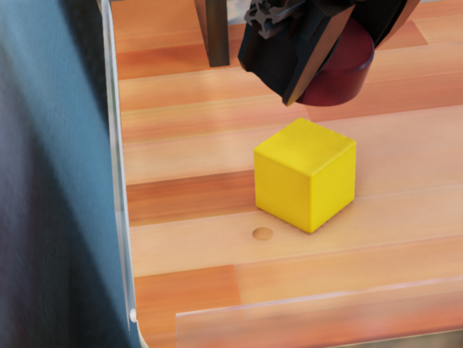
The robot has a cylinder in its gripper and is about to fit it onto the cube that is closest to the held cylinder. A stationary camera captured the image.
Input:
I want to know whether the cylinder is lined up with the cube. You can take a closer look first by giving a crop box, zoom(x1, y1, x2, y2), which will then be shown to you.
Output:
zoom(180, 0, 440, 260)
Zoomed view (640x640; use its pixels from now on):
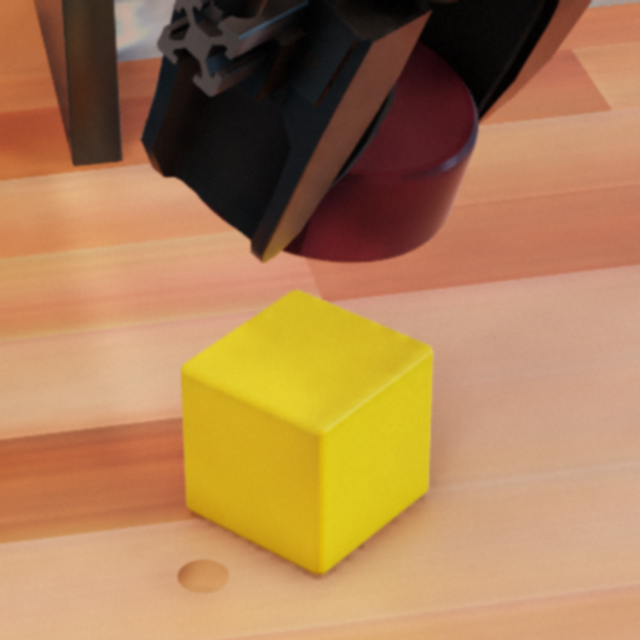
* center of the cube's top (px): [306, 354]
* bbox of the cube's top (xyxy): [176, 285, 436, 431]
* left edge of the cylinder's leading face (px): [175, 149]
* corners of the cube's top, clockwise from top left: [176, 363], [294, 285], [436, 345], [319, 431]
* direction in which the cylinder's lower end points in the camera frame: [-0.19, 0.70, 0.69]
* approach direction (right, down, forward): [0.05, 0.81, 0.58]
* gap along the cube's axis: 33.5 mm
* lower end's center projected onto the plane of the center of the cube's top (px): [313, 360]

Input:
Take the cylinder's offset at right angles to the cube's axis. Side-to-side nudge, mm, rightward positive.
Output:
-1.1 mm

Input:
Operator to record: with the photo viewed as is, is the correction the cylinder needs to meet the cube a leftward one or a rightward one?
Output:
Leftward

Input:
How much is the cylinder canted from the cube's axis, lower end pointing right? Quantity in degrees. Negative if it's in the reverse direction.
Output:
-14

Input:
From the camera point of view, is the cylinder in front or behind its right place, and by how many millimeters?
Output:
In front, 1.8 mm

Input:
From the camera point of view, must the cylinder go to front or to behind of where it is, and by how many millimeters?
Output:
To behind, 1.8 mm

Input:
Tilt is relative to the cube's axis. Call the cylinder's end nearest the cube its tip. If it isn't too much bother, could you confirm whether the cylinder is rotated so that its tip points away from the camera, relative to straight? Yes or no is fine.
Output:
Yes

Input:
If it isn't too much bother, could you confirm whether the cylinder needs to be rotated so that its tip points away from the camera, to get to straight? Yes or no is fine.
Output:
No
